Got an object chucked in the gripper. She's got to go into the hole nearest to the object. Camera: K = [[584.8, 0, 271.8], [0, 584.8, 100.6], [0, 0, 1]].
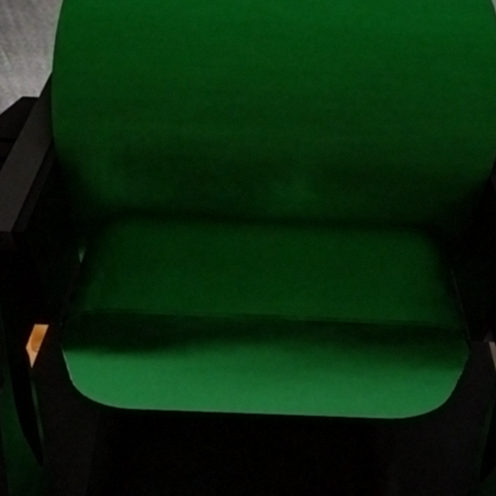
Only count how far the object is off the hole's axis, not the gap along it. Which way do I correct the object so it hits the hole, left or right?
left
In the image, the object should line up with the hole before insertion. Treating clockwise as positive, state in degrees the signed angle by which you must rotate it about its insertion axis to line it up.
+3°
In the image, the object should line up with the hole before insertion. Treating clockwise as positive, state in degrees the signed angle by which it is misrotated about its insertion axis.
-3°
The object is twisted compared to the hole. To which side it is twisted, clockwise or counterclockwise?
Counterclockwise
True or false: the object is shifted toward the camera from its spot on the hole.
False
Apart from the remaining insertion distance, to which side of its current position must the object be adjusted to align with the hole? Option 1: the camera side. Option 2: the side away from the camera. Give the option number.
1
